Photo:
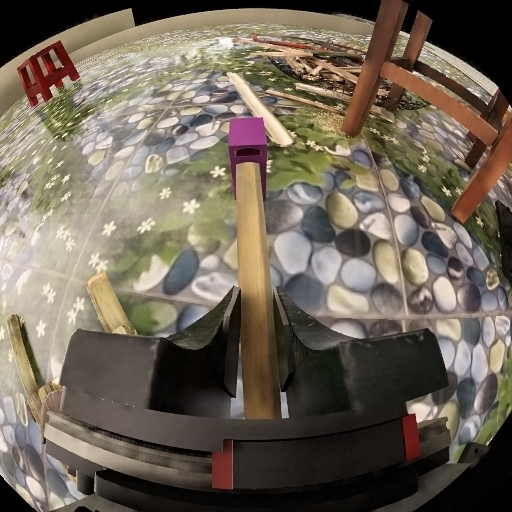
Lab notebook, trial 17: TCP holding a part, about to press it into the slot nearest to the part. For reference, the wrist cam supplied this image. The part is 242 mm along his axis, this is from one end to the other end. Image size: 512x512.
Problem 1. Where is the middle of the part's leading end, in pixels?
[247, 164]

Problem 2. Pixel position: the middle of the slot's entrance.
[248, 152]

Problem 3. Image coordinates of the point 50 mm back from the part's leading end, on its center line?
[249, 204]

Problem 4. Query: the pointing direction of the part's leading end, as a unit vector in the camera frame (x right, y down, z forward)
[-0.06, -0.89, 0.46]

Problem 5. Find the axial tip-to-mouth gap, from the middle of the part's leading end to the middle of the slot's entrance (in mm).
15.7 mm

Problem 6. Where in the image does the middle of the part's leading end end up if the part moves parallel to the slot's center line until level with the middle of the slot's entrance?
[247, 155]

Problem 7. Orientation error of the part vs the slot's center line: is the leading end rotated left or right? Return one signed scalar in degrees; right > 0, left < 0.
-0.2

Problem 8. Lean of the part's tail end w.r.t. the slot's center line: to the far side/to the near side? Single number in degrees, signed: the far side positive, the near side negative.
-0.3

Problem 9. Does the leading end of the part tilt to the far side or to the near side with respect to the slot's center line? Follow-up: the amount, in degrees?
far side, 0.3°

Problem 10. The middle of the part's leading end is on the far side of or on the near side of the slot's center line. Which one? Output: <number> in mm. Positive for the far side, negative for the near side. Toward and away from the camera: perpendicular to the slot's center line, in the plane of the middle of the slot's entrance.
3.8

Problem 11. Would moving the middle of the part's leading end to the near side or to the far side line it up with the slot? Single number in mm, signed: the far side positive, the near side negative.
-3.8
